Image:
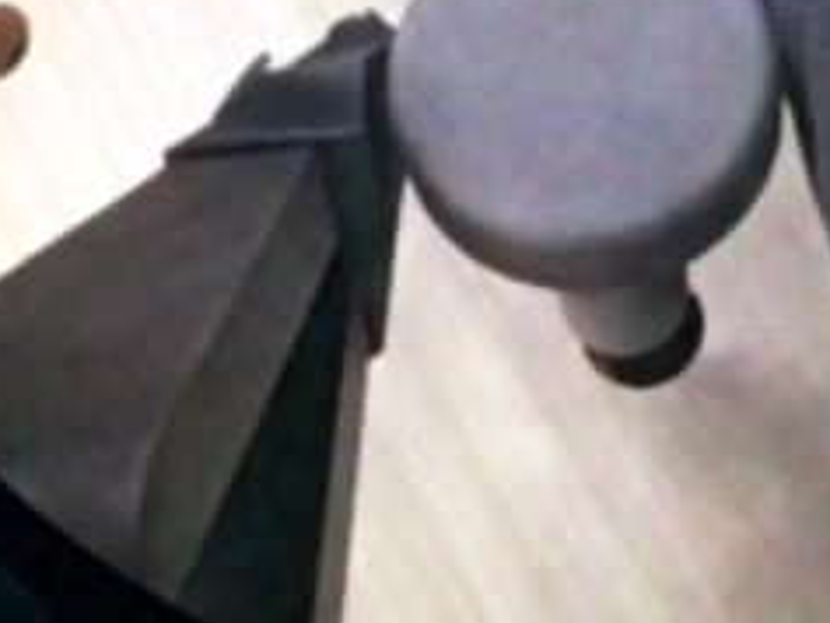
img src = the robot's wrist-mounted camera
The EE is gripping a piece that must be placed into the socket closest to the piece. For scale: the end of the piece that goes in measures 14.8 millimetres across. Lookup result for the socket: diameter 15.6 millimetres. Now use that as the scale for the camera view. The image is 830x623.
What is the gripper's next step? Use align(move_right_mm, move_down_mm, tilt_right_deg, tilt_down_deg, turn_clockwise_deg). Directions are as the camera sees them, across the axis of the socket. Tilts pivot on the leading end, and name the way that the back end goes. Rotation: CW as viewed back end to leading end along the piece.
align(-2.7, -1.1, -11, 7, 0)
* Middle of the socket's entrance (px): (641, 326)
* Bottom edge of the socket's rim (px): (643, 388)
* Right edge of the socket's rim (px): (704, 320)
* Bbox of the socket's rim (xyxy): [580, 265, 704, 388]
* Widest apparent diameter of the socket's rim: 127 px
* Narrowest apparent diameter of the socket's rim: 120 px
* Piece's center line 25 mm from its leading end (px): (606, 206)
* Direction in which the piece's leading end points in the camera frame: [0.17, 0.38, 0.91]
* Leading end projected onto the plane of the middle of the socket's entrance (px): (663, 333)
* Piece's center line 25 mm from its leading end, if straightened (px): (561, 237)
